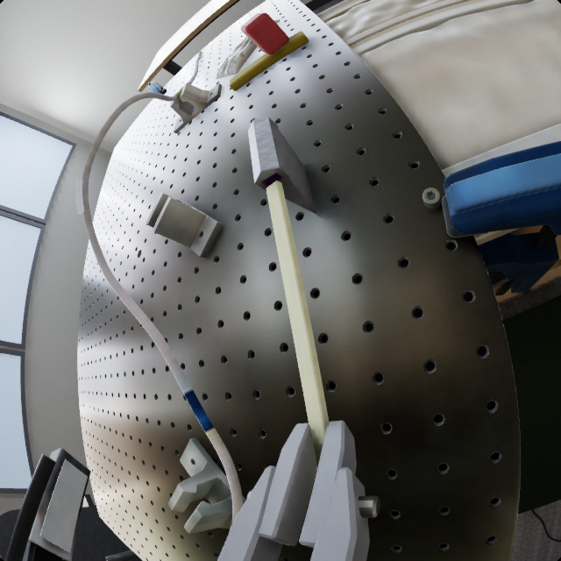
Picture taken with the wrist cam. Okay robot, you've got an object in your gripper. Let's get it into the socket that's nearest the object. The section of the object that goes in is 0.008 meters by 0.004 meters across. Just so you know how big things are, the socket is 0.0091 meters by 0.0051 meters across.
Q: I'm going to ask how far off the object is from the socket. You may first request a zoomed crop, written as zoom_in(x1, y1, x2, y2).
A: zoom_in(200, 150, 300, 250)
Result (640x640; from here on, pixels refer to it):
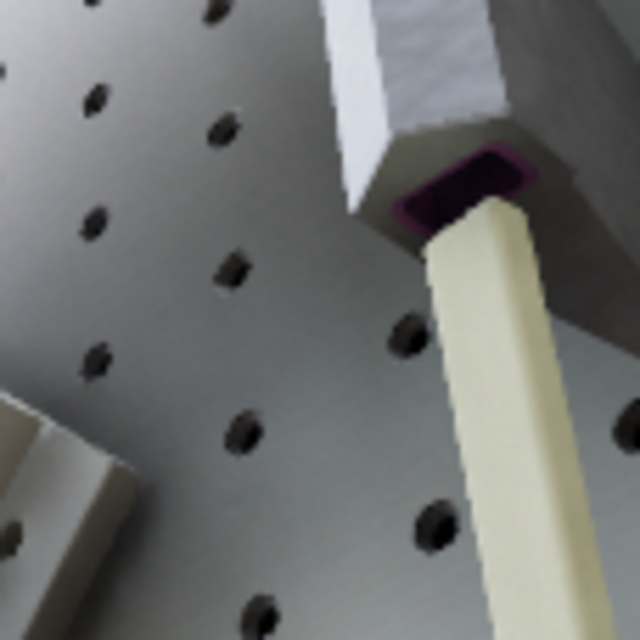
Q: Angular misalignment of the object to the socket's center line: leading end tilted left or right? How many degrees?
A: left, 1°
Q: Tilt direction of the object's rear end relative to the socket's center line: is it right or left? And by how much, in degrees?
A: right, 1°
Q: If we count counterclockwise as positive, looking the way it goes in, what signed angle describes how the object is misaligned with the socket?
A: 9°
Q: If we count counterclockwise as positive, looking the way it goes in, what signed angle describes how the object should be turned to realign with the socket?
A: -9°
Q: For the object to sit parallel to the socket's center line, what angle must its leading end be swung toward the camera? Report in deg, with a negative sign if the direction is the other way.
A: -5
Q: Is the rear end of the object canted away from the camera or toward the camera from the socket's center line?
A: away
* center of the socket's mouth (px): [464, 192]
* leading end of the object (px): [472, 224]
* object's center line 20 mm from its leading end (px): [518, 452]
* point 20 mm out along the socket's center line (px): [501, 402]
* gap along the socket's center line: 2.9 mm
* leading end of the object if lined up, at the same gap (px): [469, 220]
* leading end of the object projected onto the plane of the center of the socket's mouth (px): [467, 197]
